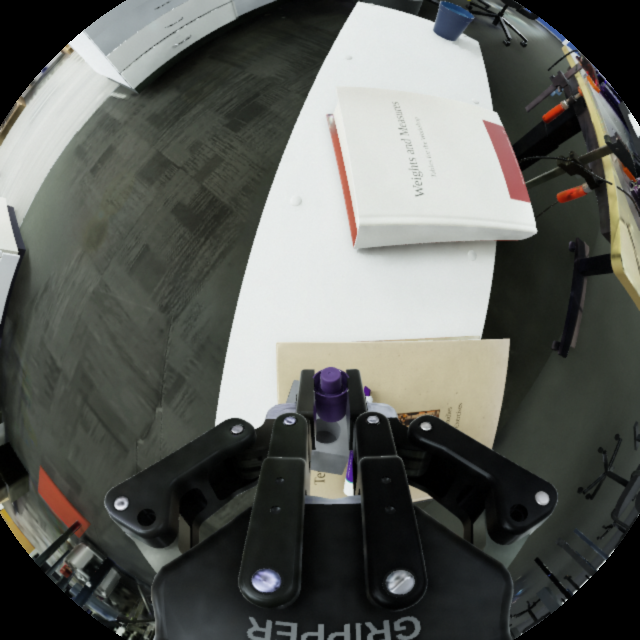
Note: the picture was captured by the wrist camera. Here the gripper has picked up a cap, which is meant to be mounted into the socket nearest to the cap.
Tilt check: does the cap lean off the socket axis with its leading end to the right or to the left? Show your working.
Leading end at (331,410)
20 mm back along its center line: (331,386)
If it were straight, that would be at (335,386)
The difference has a component of 4.5 px to the left
At about 2.13 px/mm, that's 4.5 / 2.13 = 2.1 mm
Its rear end leans asin(2.1 / 20) = 6° that way, so its leading end points to the right
Answer: right
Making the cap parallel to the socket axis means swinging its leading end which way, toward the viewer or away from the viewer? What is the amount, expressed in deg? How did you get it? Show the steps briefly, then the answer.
If it were straight, the cap would be seen about 35° from end-on
It's seen about 34° from end-on
Its rear end leans 35 - 34 = 1° toward the viewer, so its leading end points away from the viewer
Answer: toward, 1 degree
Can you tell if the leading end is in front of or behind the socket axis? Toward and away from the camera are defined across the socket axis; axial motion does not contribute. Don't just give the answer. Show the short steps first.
Leading end at (331,410), socket at (325,430)
Gap along the axis ≈ 30.8 mm
Pushed straight in, it lands at (326,437)
Its miss has a component of 7.3 px toward the viewer
Scale that way ≈ 1.35 px/mm
Offset = 7.3 / 1.35 = 5.4 mm
Answer: in front
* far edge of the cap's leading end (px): (333,398)
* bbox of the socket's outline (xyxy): [310, 417, 340, 443]
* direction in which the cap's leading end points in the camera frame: [0.04, 0.81, 0.58]
